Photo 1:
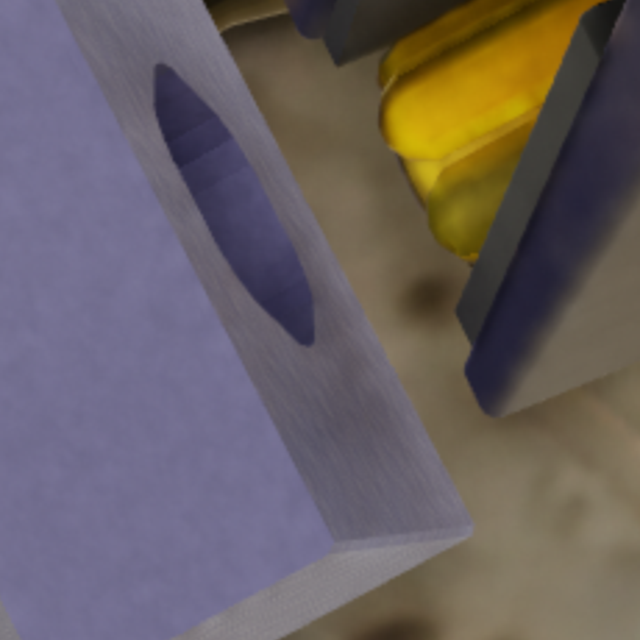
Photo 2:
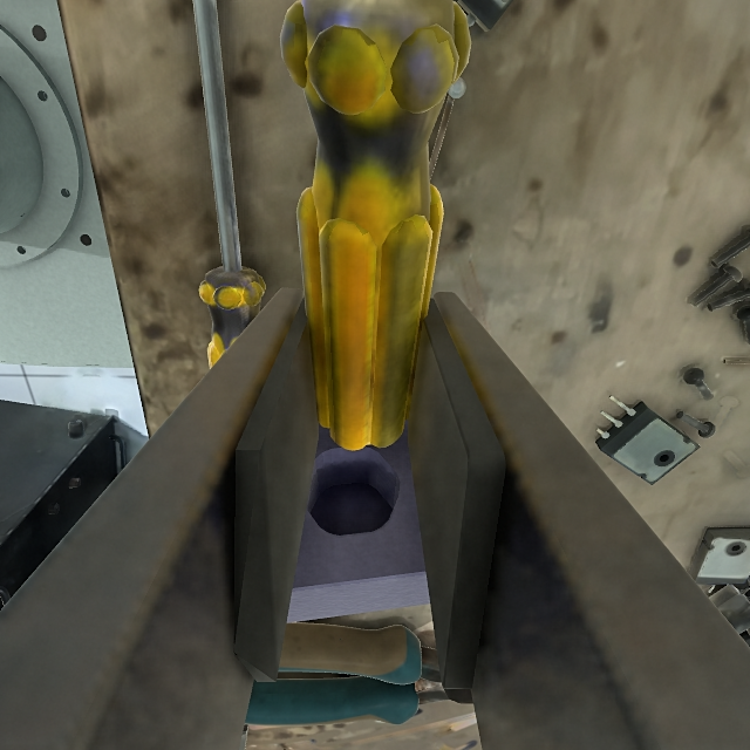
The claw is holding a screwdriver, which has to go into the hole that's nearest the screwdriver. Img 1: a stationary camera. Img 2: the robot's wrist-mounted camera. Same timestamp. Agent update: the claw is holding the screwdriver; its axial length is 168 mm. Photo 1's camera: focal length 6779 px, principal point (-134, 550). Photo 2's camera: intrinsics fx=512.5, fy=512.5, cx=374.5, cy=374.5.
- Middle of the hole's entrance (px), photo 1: (234, 204)
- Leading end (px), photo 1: (424, 191)
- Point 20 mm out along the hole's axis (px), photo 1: (517, 46)
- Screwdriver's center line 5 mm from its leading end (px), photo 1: (494, 153)
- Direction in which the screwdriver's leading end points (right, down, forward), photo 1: [-0.84, 0.46, 0.29]
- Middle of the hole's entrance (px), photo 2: (350, 487)
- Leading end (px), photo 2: (363, 418)
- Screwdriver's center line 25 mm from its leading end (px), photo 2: (366, 329)
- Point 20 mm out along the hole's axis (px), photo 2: (349, 431)
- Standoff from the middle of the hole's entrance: 8.9 mm
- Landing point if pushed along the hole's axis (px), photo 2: (362, 442)
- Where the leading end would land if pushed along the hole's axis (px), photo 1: (302, 259)

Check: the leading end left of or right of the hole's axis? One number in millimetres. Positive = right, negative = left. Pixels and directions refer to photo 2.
+2.5

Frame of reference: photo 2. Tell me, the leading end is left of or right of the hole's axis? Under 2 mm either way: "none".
Right

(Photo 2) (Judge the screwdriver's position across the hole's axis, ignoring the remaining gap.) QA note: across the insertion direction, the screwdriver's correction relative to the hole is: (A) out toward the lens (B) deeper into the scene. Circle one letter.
A

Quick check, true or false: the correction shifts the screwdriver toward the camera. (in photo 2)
True

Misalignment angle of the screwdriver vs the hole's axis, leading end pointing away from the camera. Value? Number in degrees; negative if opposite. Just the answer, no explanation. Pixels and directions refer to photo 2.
0

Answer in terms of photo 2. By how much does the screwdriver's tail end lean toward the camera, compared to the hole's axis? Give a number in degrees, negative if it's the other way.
0

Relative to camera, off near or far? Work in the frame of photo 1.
Far

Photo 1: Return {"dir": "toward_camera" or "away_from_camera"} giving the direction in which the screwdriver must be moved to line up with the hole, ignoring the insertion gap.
{"dir": "toward_camera"}
